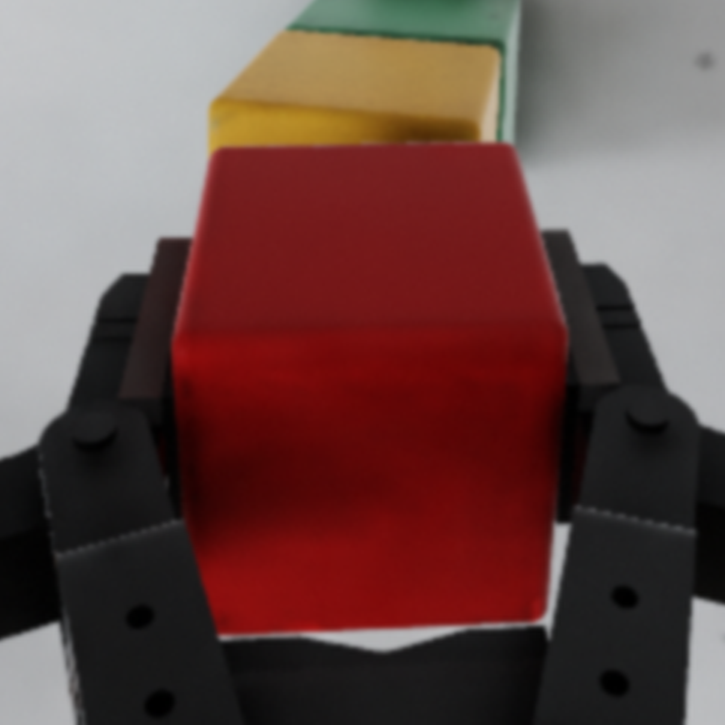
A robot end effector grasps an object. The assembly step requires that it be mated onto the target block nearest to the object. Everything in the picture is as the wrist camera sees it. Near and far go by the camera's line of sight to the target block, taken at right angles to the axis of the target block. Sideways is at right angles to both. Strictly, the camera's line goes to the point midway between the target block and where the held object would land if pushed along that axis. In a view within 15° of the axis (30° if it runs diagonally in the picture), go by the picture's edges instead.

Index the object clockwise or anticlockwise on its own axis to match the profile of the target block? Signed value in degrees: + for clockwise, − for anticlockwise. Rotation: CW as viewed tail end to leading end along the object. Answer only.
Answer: 1
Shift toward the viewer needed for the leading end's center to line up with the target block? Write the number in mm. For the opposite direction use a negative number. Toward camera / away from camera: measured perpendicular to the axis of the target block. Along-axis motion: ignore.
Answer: -5.4
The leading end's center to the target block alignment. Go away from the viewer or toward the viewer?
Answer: away
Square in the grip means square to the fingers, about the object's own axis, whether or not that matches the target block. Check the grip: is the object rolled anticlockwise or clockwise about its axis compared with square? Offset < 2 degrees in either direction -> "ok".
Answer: ok
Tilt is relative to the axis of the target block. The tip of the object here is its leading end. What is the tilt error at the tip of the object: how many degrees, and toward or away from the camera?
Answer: 3° toward the camera
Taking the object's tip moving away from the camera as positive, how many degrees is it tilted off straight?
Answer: -3°
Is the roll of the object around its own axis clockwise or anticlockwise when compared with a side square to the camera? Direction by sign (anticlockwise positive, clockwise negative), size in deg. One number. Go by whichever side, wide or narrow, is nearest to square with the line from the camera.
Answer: -2
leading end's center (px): (364, 269)
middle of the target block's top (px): (336, 242)
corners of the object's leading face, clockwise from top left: (210, 141), (515, 136), (502, 385), (223, 393)
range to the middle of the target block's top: 21.2 cm
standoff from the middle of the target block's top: 14.6 mm
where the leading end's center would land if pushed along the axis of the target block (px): (380, 230)
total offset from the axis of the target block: 8.1 mm
